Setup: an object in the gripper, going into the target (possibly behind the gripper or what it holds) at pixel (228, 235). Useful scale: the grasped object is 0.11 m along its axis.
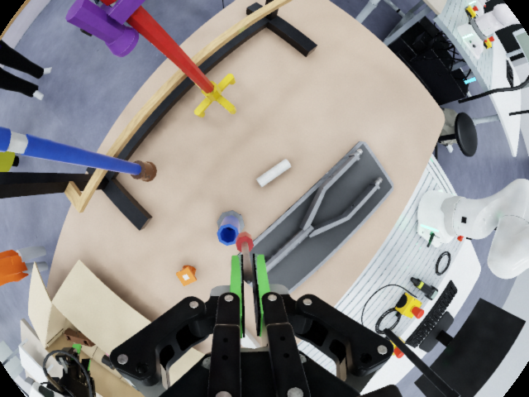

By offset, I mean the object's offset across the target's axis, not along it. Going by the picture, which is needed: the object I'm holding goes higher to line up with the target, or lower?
lower
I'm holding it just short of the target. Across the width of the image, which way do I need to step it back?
To the left.
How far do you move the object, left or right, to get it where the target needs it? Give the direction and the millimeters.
21.8 mm left
